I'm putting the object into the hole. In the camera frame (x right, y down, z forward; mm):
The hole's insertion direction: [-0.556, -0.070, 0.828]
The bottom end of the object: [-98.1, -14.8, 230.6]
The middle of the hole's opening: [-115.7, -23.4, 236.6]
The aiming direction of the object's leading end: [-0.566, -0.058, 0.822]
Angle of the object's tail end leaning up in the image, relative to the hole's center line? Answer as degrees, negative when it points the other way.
1
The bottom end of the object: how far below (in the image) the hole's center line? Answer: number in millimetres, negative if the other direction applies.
8
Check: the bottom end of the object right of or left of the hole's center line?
right
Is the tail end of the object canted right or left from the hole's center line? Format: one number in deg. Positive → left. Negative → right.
-1
